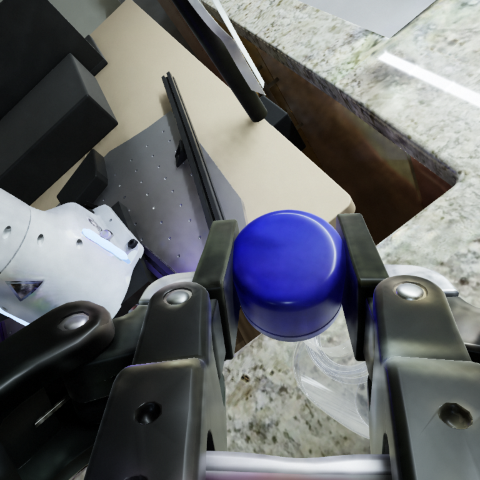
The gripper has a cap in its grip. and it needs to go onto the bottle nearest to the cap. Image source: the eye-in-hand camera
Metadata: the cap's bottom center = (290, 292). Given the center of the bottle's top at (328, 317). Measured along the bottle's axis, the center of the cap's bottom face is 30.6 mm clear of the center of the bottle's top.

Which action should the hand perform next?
Swing the cap's top 21 deg to the left, pivoting on its bottom. Move the cap 1.7 mm to the right and 2.3 mm toward the top of the picture. Then slide it straight on.
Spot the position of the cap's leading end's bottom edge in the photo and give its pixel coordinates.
(294, 342)
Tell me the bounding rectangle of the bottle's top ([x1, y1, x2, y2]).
[295, 285, 363, 352]
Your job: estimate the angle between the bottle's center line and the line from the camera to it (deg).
26
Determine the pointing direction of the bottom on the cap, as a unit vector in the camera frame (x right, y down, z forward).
[0.15, 0.56, 0.82]
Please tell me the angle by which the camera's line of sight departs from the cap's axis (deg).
26
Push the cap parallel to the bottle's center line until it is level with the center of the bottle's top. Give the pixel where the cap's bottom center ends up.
(324, 324)
